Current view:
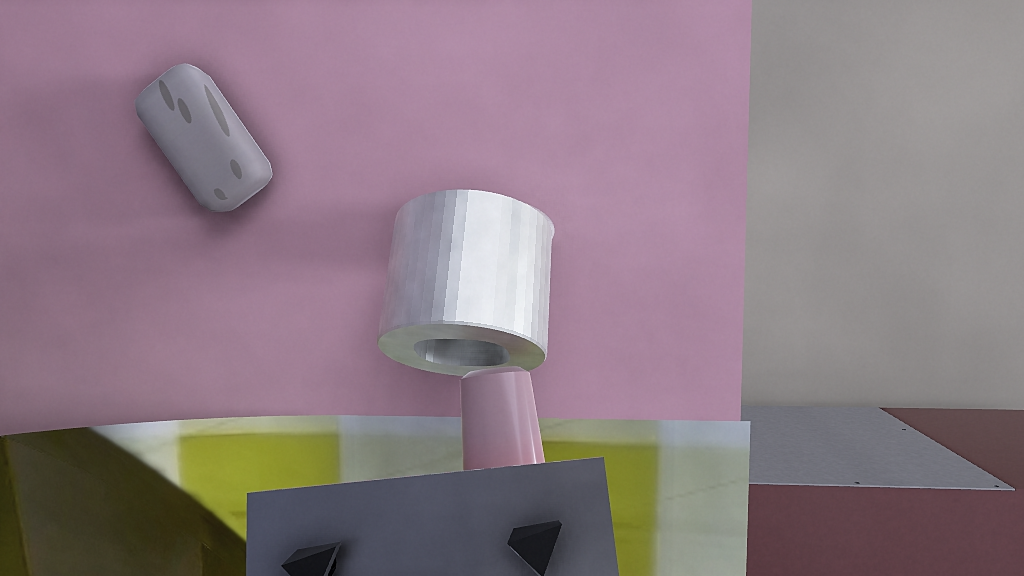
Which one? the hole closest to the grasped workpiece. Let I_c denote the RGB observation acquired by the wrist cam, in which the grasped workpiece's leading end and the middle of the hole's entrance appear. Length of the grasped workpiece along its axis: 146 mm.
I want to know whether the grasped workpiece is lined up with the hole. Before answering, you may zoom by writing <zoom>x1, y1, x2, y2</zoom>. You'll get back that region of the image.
<zoom>350, 250, 660, 560</zoom>
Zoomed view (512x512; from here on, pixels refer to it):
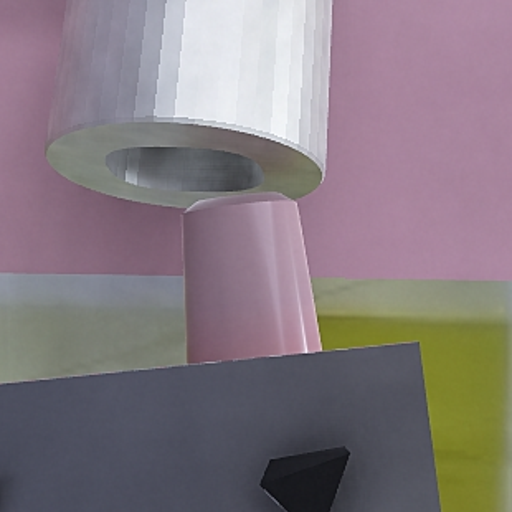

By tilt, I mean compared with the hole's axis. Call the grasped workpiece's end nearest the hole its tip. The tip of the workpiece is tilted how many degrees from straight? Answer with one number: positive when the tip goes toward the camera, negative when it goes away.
+9°

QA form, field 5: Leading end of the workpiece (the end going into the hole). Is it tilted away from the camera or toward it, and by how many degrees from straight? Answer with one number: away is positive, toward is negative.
-9°

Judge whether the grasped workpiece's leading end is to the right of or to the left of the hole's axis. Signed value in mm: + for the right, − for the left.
+7.8

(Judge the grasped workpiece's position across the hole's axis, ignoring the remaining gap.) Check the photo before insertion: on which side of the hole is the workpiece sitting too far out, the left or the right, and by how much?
The right, 7.8 mm

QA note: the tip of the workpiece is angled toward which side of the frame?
Left

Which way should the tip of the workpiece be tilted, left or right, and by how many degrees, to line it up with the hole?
Right, 10 degrees

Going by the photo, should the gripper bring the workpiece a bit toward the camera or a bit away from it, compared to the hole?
A bit away from the camera, 3.2 mm.

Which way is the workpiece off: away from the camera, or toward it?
toward

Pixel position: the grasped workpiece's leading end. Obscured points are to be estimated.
(238,199)

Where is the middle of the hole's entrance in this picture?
(185,170)

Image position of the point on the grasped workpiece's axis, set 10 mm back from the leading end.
(245,272)

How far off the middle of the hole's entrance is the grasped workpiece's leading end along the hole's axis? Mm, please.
4.5 mm

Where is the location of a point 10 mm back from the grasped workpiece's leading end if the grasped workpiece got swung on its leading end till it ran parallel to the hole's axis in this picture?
(233,270)

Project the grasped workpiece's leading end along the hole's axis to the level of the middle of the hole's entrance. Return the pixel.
(240,168)

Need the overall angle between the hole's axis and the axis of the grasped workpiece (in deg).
14
